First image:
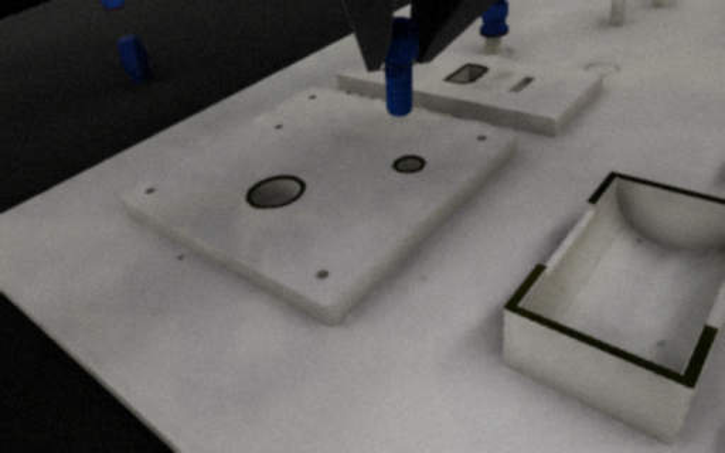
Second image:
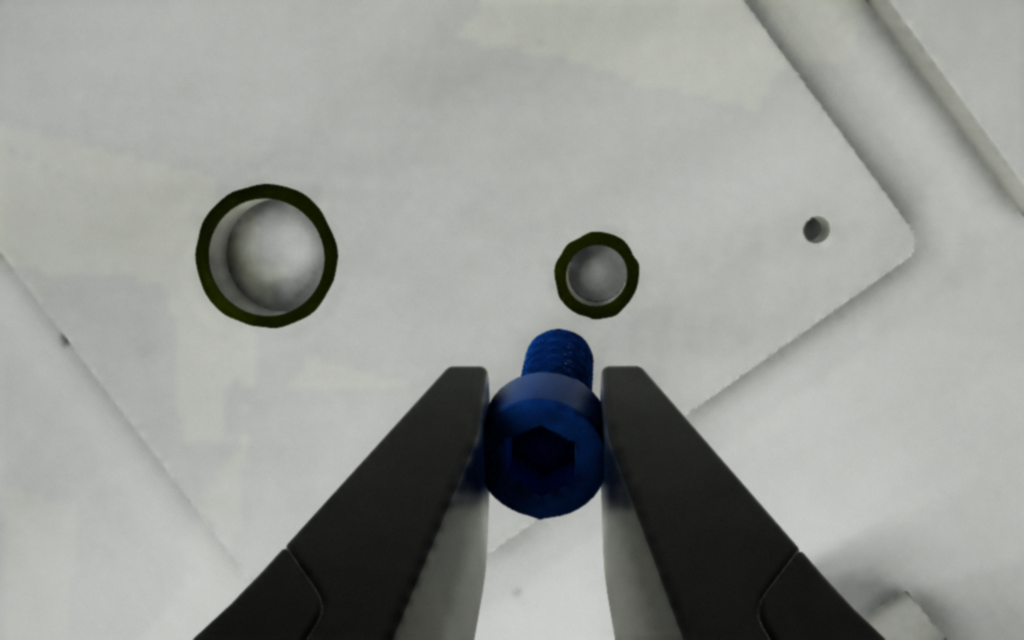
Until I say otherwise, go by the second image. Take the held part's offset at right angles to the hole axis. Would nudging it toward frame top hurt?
No
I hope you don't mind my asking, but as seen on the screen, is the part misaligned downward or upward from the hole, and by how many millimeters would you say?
Downward, 9 mm
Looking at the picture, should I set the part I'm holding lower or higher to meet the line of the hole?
higher
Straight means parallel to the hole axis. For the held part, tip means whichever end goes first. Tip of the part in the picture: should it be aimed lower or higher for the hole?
lower
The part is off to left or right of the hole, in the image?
Left
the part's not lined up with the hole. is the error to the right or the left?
to the left
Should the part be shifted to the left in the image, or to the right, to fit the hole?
It should be shifted to the right.
